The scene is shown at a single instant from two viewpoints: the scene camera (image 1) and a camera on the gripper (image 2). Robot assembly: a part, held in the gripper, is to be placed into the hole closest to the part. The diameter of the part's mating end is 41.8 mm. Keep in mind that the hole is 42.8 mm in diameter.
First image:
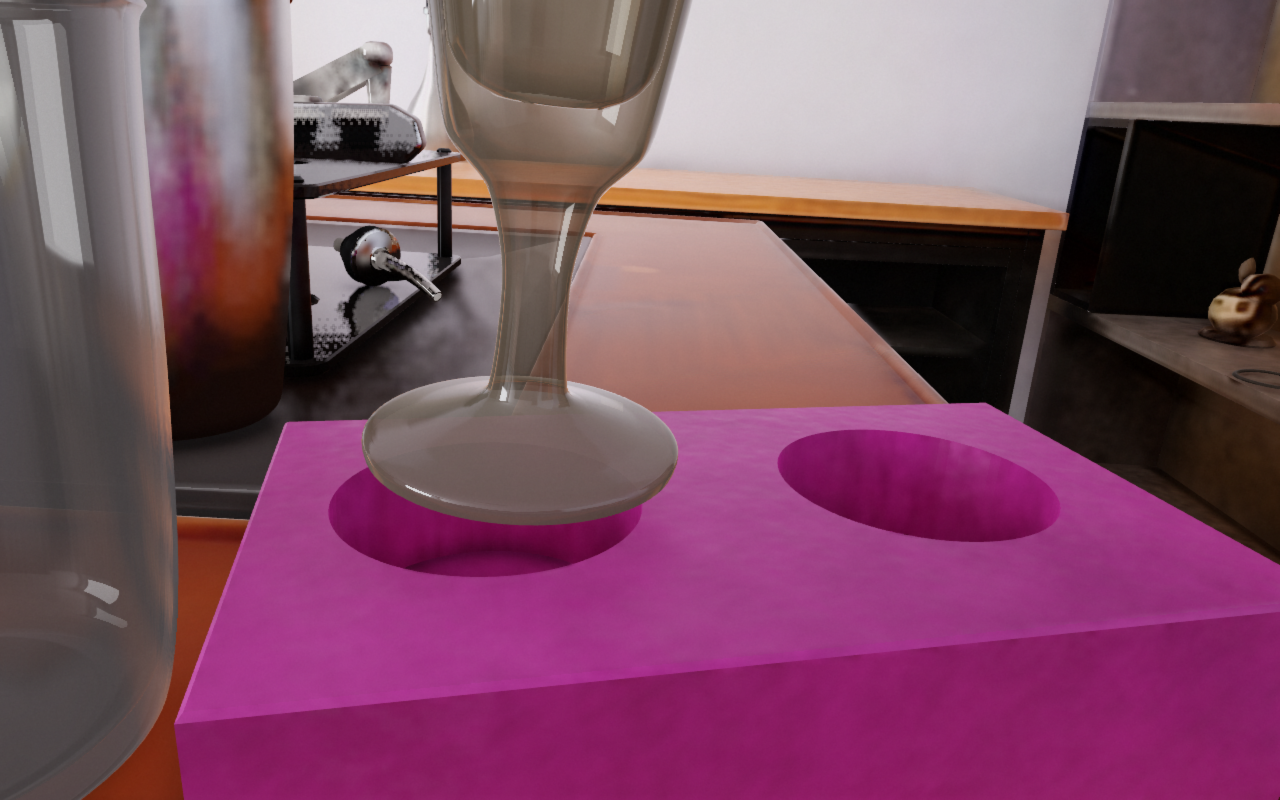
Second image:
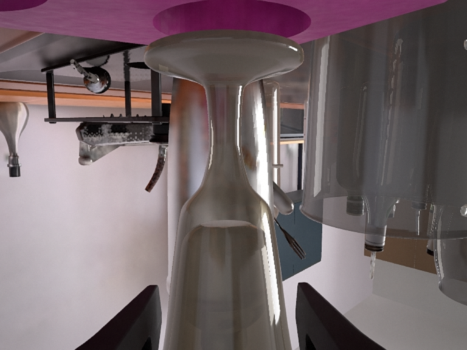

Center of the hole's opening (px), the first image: [489, 498]
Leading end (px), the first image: [523, 447]
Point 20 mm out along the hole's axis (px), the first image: [490, 361]
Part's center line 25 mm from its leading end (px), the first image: [534, 266]
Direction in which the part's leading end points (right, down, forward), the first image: [-0.10, 0.92, 0.37]
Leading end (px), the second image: [224, 56]
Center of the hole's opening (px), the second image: [231, 26]
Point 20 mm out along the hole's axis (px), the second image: [232, 100]
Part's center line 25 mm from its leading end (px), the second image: [225, 150]
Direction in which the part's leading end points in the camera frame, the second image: [-0.01, -1.00, -0.06]
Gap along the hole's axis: 8.7 mm
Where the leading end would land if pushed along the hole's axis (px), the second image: [223, 21]
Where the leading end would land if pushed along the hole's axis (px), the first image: [522, 506]
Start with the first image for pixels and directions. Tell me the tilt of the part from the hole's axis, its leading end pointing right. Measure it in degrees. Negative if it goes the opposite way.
-2
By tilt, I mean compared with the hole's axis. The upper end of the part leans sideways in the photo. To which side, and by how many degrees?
Right, 2°
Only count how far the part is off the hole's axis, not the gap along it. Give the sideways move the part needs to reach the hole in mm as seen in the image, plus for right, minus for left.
-4.5 mm
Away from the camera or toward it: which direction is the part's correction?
Away from the camera.
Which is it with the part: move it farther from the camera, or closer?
Move it farther from the camera, 2.4 mm.
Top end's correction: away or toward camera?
away
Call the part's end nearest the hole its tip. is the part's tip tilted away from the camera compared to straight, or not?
yes
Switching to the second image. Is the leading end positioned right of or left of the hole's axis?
Left
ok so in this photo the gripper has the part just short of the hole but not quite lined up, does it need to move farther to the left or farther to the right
farther to the right
